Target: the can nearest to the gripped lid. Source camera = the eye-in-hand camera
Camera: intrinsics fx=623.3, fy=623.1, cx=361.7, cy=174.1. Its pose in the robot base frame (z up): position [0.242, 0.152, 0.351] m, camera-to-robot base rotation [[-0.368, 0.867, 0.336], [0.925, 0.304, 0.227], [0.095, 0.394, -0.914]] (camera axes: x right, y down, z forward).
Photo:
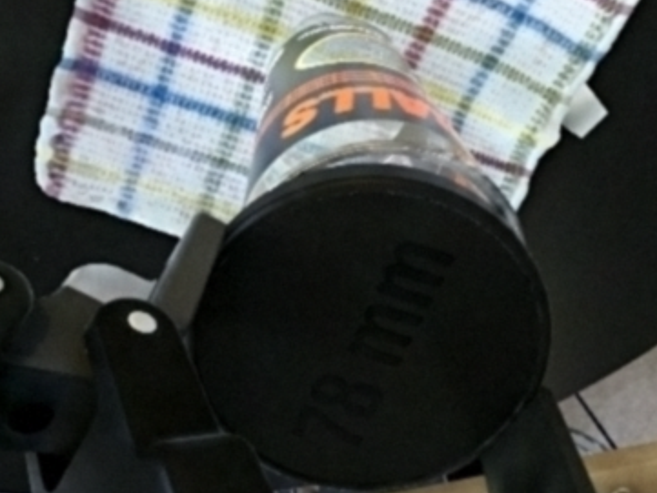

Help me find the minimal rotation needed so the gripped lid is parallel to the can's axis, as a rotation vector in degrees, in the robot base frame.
[-5, 2, 0]

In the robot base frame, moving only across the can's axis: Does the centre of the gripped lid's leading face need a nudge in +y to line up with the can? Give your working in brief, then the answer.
Move right ≈ 5.0 mm, along [-0.52, 0.85, 0.00]
Move away from the camera ≈ 0.0 mm, along [0.85, 0.52, 0.00]
y: 5.0 × 0.85 + 0.0 × 0.52 = 4.2 mm
So: Yes

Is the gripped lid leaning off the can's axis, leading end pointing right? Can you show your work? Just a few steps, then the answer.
Leading end at (367, 327)
10 mm back along its center line: (369, 354)
If it were straight, that would be at (372, 356)
The difference has a component of 2.4 px left
At about 4.73 px/mm, that's 2.4 / 4.73 = 0.5 mm
Its back end leans asin(0.5 / 10) = 3° that way, so its leading end points right
So: Yes

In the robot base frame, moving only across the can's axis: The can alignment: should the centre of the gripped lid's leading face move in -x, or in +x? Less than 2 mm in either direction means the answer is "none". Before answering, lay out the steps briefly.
Move right ≈ 5.0 mm, along [-0.52, 0.85, 0.00]
Move away from the camera ≈ 0.0 mm, along [0.85, 0.52, 0.00]
x: 5.0 × -0.52 + 0.0 × 0.85 = -2.6 mm
So: -x

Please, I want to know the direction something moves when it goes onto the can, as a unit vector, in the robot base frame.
[0.00, 0.00, -1.00]

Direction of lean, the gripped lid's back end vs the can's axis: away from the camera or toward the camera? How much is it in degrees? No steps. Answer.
Toward, 4°
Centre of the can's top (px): (381, 283)
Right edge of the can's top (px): (528, 254)
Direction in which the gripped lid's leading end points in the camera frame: [-0.03, -0.34, 0.94]
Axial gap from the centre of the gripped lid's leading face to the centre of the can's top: 15.9 mm
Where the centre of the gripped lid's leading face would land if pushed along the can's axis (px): (361, 287)
